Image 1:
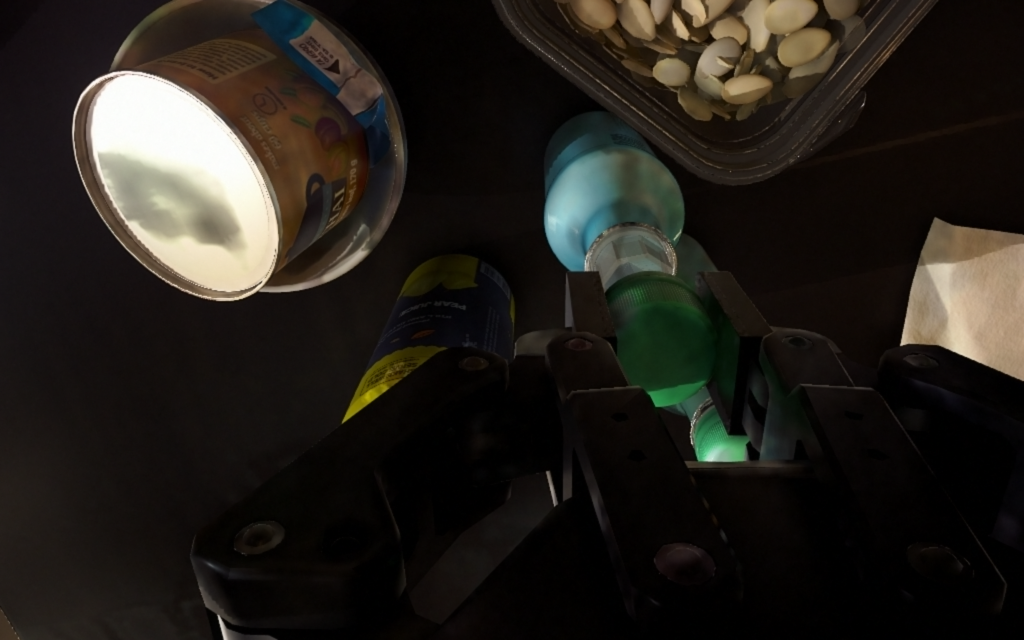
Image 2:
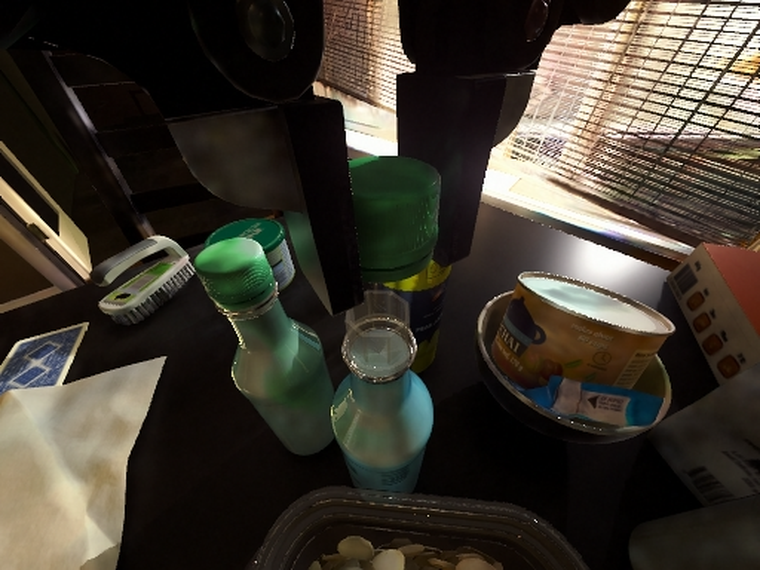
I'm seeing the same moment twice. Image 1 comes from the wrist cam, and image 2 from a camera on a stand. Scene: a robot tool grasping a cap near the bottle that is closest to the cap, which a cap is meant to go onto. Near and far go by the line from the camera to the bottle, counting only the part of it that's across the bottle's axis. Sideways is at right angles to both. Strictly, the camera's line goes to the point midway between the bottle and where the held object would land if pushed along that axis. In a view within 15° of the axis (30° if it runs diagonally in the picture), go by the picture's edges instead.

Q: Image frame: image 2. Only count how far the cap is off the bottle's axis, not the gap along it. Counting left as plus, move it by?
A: 2.0 mm
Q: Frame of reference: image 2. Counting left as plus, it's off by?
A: -2.0 mm
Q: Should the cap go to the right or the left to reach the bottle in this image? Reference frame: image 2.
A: The left
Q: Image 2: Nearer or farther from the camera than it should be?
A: nearer
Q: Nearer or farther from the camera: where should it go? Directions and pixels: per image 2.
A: farther
